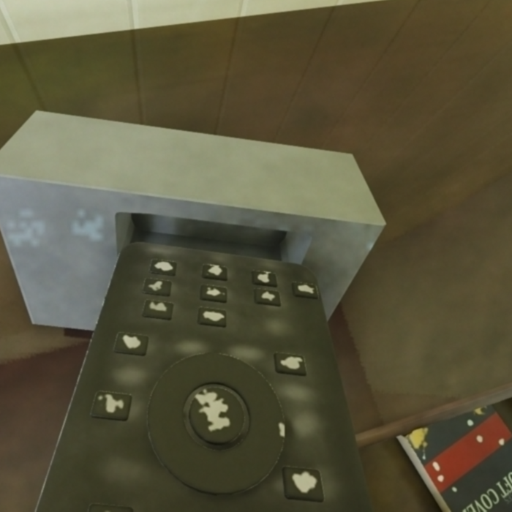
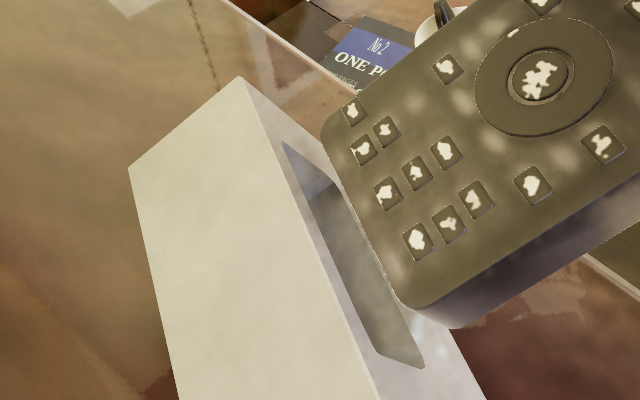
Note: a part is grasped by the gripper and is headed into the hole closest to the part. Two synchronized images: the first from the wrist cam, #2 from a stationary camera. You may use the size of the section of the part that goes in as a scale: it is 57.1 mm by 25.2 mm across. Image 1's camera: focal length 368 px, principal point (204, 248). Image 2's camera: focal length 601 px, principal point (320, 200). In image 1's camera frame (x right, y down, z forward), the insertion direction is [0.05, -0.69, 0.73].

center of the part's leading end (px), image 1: (214, 277)
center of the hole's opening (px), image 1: (209, 255)
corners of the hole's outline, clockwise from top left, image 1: (114, 209), (314, 234), (288, 293), (118, 273)
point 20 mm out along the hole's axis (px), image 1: (206, 304)
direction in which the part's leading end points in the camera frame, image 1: [0.05, -0.67, 0.74]
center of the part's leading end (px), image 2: (376, 228)
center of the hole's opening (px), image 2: (351, 249)
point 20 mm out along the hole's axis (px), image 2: (420, 202)
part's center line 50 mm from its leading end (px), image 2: (562, 98)
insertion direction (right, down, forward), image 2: [-0.78, 0.57, 0.26]
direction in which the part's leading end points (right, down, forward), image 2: [-0.77, 0.57, 0.28]
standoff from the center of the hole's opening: 7.4 mm
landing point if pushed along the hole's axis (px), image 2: (352, 245)
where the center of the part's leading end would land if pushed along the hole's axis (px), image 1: (215, 260)

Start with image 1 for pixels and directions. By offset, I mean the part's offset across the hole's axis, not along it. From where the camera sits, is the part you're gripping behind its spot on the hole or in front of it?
Behind

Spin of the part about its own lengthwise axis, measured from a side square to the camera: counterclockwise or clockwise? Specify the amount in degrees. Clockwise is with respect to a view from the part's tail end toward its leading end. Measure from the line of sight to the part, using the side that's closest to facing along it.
clockwise, 7°

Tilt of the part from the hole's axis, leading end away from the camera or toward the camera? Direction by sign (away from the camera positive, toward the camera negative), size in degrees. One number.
1

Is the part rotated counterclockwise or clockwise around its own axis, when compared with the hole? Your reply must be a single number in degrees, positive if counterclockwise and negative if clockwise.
-1

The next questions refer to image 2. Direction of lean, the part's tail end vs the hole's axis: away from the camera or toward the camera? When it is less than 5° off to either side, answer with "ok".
ok
